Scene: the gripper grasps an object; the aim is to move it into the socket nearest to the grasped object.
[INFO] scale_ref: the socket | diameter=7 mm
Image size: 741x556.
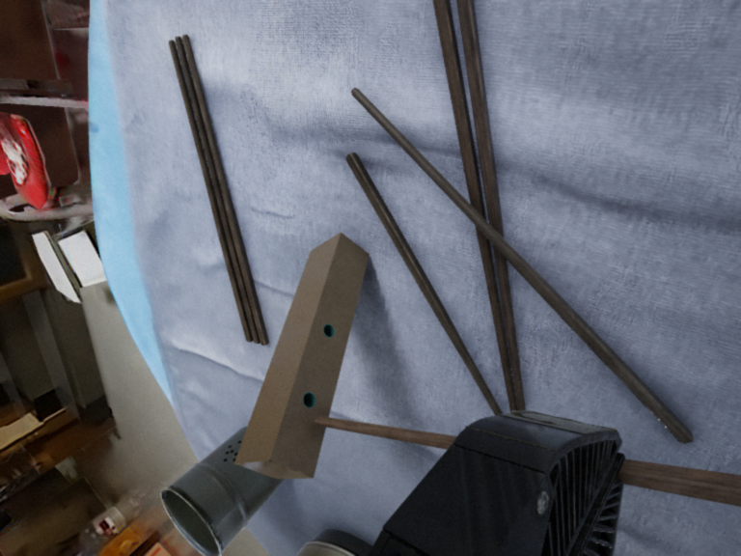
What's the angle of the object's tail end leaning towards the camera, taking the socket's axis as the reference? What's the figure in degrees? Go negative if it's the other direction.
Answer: -5
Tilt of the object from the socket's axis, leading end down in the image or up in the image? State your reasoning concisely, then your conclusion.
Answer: Leading end at [316, 420]
50 mm back along its center line: [398, 434]
If it were straight, that would be at [388, 407]
The difference has a component of 28.3 px down in the image
At about 2.54 px/mm, that's 28.3 / 2.54 = 11.1 mm
Its tail end leans asin(11.1 / 50) = 13° that way, so its leading end points up in the image
So: up
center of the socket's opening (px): [309, 400]
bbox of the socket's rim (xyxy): [303, 392, 315, 407]
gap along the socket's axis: 3.9 mm
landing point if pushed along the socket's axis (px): [311, 421]
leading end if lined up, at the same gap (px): [313, 398]
